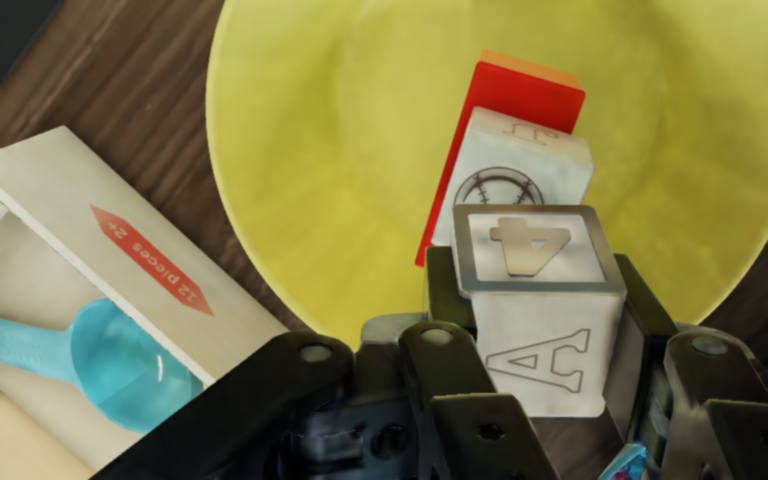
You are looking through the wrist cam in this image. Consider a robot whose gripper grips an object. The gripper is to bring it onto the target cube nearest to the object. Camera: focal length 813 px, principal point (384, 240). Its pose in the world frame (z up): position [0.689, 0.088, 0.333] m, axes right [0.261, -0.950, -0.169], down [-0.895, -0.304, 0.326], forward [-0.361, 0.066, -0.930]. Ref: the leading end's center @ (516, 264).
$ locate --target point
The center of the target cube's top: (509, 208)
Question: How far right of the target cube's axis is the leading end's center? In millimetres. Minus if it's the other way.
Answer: 2
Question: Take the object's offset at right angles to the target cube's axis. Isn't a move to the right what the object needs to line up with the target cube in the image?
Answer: No
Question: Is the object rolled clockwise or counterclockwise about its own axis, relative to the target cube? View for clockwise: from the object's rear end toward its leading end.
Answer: Counterclockwise
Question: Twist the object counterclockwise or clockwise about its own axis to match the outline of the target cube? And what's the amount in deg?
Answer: 14° clockwise
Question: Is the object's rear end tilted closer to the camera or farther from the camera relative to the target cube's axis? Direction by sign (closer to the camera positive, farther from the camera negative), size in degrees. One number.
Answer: -13
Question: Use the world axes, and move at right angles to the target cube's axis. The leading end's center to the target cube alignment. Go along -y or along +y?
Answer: +y
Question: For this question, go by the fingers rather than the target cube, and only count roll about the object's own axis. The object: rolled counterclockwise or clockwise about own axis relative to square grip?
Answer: Counterclockwise
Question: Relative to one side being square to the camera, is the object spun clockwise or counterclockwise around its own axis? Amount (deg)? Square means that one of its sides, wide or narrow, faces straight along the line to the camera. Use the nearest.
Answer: 16° clockwise
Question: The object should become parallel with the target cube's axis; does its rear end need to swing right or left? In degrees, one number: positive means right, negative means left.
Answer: -9
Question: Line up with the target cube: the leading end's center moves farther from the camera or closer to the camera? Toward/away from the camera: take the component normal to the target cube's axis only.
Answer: Closer
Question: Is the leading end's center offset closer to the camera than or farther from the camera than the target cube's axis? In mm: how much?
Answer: 7 mm farther
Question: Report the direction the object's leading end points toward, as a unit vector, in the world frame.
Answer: [0.18, 0.21, -0.96]
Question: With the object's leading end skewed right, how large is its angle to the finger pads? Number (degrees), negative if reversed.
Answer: 0
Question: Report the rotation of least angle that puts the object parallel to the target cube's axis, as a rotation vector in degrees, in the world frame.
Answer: [-12, 10, 0]
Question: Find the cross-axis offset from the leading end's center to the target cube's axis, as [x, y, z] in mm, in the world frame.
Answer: [6.7, 4.1, 0.0]
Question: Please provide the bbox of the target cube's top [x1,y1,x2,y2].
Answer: [428, 127, 596, 284]
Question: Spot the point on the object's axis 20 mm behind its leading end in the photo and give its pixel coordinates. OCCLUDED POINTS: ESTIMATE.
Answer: (529, 322)
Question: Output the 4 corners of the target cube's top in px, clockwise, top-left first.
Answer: (465, 127), (596, 168), (552, 284), (428, 245)
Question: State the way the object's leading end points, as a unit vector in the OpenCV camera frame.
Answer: [0.01, -0.53, 0.85]
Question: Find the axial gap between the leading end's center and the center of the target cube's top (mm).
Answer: 17
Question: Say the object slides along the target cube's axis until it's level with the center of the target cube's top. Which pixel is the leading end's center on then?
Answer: (517, 239)
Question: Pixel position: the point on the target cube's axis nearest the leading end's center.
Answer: (507, 230)
